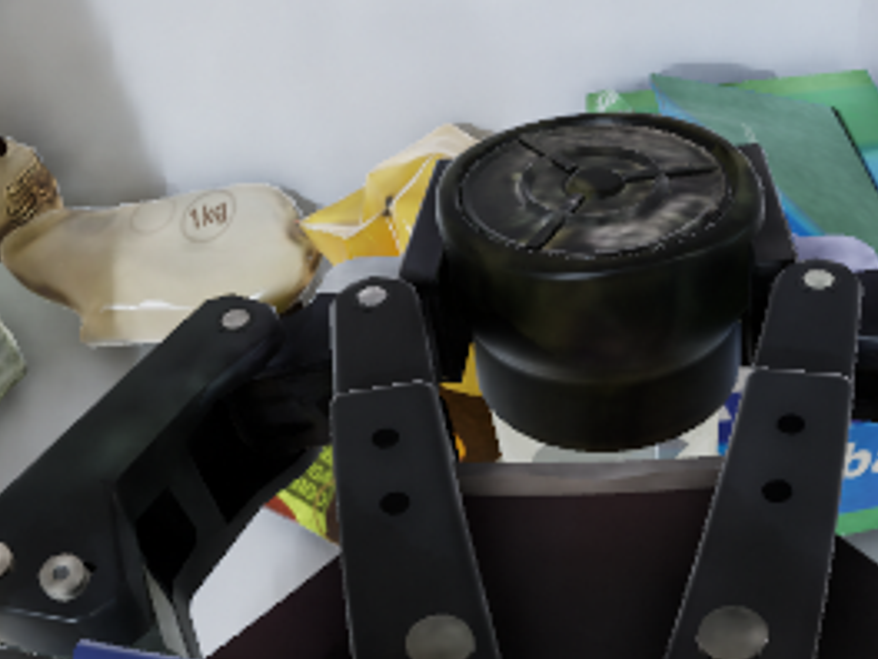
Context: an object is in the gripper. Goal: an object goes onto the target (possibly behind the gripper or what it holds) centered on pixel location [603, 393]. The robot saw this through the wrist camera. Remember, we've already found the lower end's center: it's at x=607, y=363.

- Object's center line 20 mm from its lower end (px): x=600, y=275
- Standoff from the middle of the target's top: 4.3 mm
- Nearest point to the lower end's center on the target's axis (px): x=601, y=379
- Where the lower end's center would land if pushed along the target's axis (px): x=609, y=377
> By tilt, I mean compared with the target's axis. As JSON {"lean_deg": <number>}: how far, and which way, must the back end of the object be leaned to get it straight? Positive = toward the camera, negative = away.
{"lean_deg": 10.4}
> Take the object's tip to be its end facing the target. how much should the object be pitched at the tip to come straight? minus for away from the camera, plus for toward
-10.4°
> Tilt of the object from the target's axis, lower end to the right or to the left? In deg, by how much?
1.0 degrees left
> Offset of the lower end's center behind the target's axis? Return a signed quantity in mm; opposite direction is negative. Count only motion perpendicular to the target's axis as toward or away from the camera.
3.7
